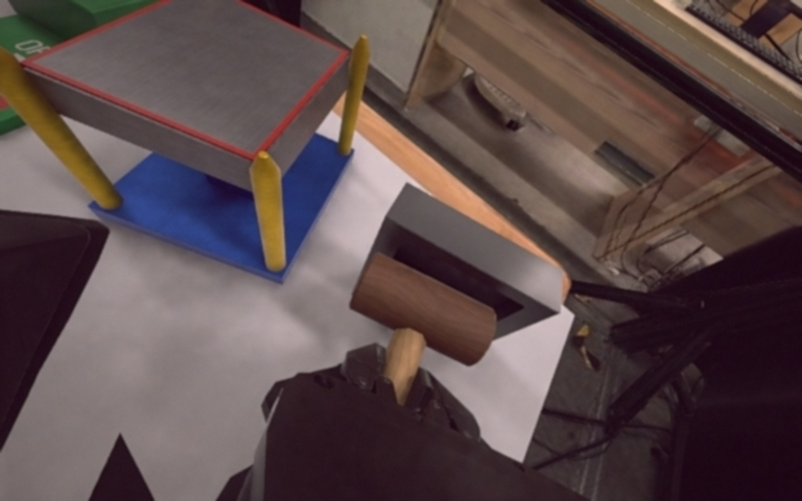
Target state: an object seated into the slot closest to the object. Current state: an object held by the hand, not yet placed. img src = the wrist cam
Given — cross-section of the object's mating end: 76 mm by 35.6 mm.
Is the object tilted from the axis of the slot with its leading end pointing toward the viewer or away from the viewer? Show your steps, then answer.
Leading end at (432, 281)
50 mm back along its center line: (399, 362)
If it were straight, that would be at (400, 359)
The difference has a component of 4.3 px away from the viewer
At about 0.57 px/mm, that's 4.3 / 0.57 = 7.5 mm
Its rear end leans asin(7.5 / 50) = 9° that way, so its leading end points toward the viewer
Answer: toward
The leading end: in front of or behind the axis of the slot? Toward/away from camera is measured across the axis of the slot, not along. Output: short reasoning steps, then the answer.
Leading end at (432, 281), slot at (450, 286)
Gap along the axis ≈ 4.7 mm
Pushed straight in, it lands at (434, 275)
Its miss has a component of 4.9 px toward the viewer
Scale that way ≈ 0.88 px/mm
Offset = 4.9 / 0.88 = 5.6 mm
Answer: in front
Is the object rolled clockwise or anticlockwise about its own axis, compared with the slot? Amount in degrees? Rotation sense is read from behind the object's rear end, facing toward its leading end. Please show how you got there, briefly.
Across its leading end, its midline runs from (375, 253) to (488, 309)
Matched to the slot, that would run from (376, 253) to (487, 309)
So it's rolled about 2° anticlockwise
Answer: anticlockwise, 2°
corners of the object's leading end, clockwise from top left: (377, 249), (494, 306), (482, 311), (374, 258)
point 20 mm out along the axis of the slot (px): (440, 314)
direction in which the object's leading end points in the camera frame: [0.39, -0.81, 0.44]
